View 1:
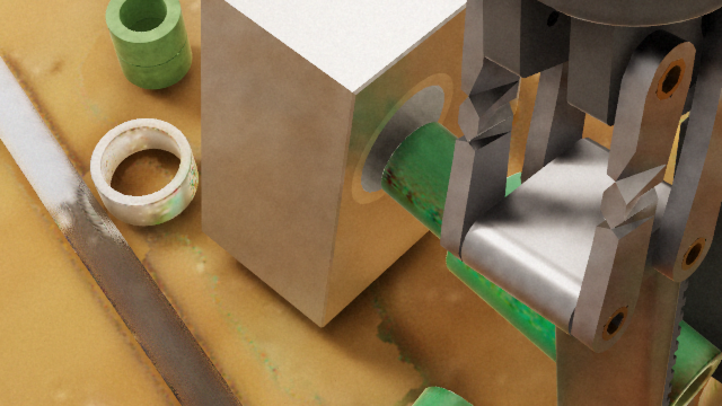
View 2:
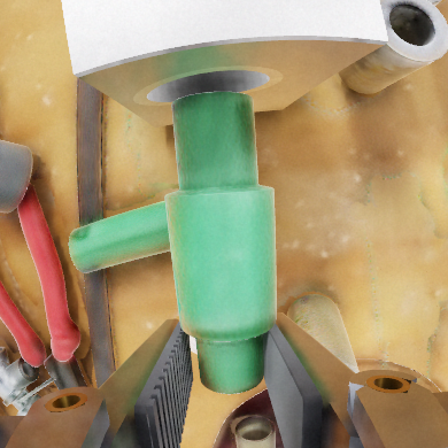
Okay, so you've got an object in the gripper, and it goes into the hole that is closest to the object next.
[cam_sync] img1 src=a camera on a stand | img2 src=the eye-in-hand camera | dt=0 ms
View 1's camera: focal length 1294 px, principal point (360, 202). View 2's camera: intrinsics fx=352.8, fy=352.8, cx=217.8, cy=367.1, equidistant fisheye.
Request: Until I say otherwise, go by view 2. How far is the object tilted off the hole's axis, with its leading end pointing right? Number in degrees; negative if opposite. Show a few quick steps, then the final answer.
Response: Leading end at (212, 99)
50 mm back along its center line: (225, 283)
If it were straight, that would be at (241, 281)
The difference has a component of 15.8 px left
At about 3.62 px/mm, that's 15.8 / 3.62 = 4.4 mm
Its rear end leans asin(4.4 / 50) = 5° that way, so its leading end points right
Final answer: +5
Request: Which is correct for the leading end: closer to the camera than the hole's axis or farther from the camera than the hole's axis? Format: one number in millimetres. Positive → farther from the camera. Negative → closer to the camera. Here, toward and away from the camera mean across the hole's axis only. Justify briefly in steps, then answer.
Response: View 2: leading end at (212, 99), hole at (208, 87)
View 1: leading end at (411, 156), hole at (403, 139)
Let g be the gap along the axis, d the offset away from view 2's camera, and s the offset to the right in view 2
s ≈ 0.4 mm
In view 2 it looks 3.5 mm out along the axis: 0.97 g + 0.22 d = 3.5
In view 1 it looks 2.1 mm across the axis (down is positive): 0.56 d - 0.83 s = 2.1
Solving: g = 2.6 mm, d = 4.3 mm
Final answer: +4.3
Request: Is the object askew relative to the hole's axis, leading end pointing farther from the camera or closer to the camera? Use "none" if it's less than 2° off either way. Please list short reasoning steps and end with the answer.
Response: If it were straight, the object would be seen about 79° from end-on
It's seen about 78° from end-on
Its rear end leans 79 - 78 = 1° closer to the camera, so its leading end points farther from the camera
Final answer: none
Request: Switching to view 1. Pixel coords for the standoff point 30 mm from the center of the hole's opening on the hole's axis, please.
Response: (508, 215)
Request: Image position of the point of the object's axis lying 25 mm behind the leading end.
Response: (491, 223)
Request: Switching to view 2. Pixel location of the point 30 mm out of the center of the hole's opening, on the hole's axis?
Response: (228, 202)
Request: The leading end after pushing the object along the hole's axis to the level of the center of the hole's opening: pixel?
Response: (210, 90)
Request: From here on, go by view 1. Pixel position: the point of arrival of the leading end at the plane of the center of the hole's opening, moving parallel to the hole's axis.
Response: (402, 150)
